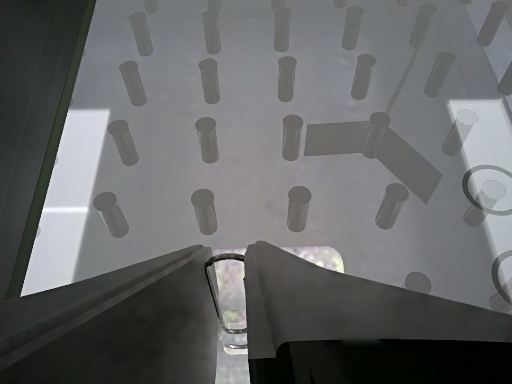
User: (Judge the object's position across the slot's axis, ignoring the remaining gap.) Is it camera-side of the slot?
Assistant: Yes.

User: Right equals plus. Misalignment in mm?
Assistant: -2.5 mm

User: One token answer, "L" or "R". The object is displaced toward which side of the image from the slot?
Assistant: L

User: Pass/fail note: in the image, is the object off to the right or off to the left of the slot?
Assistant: Off to the left

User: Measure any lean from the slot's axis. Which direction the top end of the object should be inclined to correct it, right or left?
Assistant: It should be inclined to the right.

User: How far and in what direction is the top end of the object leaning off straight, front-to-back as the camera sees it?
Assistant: 3.8° away from the camera

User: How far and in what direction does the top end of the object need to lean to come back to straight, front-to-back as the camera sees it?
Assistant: 3.8° toward the camera

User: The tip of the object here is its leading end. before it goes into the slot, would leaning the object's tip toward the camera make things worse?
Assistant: yes
